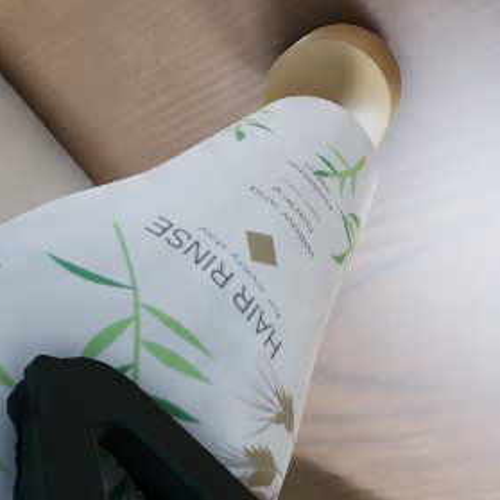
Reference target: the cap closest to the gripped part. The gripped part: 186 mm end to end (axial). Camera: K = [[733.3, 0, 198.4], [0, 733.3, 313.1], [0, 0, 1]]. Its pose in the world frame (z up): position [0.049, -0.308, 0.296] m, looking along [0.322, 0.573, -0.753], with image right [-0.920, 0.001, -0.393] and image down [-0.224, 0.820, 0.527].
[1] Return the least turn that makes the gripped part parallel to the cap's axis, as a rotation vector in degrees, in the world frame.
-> [-6, 3, 0]
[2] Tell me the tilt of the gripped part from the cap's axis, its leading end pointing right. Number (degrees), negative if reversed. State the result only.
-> -3
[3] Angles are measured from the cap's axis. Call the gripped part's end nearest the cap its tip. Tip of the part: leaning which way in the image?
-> Left
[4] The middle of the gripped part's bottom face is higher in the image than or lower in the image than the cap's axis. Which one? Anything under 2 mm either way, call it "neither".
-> lower
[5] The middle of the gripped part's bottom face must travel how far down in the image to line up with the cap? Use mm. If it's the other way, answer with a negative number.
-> -10.2
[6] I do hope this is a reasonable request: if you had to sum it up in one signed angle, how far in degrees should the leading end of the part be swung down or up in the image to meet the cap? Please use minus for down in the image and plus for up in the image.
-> +6°
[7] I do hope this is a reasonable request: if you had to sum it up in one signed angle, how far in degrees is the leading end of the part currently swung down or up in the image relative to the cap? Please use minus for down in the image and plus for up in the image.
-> -6°
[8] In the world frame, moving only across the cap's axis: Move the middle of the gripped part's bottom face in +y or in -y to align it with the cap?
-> -y
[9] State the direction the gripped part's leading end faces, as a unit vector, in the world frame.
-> [0.05, 0.10, -0.99]
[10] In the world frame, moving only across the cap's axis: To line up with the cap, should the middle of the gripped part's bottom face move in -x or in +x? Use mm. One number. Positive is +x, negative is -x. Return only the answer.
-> 3.3
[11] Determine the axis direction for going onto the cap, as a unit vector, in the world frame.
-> [0.00, 0.00, -1.00]
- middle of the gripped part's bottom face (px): (303, 170)
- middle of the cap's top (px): (324, 107)
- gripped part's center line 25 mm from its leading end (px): (284, 194)
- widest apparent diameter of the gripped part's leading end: 147 px
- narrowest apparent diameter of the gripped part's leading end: 140 px
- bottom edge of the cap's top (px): (317, 169)
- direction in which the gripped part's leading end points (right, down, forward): [0.35, -0.45, 0.82]
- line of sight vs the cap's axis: 23°
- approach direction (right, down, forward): [0.39, -0.53, 0.75]
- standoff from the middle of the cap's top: 33.5 mm
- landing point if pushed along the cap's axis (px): (330, 135)
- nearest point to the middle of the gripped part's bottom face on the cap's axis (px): (296, 139)
